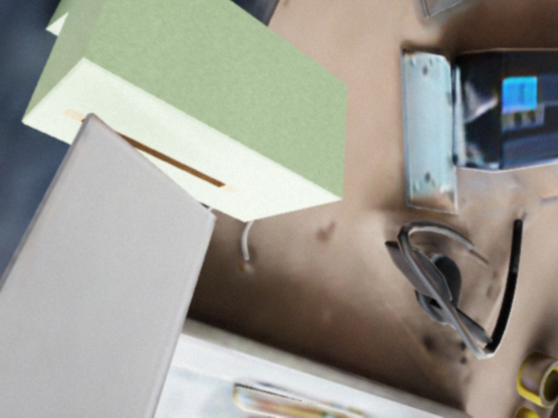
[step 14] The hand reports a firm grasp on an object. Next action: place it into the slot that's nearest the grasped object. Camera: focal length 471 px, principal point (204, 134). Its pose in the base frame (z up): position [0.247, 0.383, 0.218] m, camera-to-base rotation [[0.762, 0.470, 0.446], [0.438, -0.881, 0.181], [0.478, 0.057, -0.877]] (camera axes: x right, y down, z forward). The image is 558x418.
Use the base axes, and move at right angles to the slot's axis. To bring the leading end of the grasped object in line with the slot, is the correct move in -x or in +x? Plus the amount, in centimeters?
0.7 cm +x
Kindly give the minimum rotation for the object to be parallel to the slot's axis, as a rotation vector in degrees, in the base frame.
[-3, 2, 6]
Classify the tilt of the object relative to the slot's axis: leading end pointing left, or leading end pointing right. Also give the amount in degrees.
6.7 deg right
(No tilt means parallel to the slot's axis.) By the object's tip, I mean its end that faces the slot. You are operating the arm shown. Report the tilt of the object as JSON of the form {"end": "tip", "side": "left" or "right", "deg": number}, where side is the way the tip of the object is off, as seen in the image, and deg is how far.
{"end": "tip", "side": "right", "deg": 6.7}
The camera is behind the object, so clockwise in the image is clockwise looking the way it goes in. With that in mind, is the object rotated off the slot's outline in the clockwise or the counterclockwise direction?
It's rotated off in the clockwise direction.
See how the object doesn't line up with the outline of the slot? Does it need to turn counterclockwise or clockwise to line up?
counterclockwise
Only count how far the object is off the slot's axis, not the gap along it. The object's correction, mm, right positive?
-1 mm
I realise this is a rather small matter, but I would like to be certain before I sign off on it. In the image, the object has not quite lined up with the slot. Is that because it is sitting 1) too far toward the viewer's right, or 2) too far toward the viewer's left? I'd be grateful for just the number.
1
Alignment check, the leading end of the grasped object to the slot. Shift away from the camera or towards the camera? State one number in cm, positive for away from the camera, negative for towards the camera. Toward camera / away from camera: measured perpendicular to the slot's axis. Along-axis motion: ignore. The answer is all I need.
1.7
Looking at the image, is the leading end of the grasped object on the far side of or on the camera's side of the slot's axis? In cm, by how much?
1.7 cm to the camera's side
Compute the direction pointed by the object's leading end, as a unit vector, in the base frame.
[0.05, 0.94, -0.33]
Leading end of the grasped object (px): (160, 167)
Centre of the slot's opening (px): (158, 155)
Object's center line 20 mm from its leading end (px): (124, 259)
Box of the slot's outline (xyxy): [80, 116, 227, 187]
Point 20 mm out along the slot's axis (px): (139, 232)
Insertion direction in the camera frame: [0.18, -0.86, 0.48]
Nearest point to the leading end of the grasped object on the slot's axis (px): (149, 193)
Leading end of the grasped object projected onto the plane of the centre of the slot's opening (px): (171, 125)
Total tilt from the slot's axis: 6.7 deg
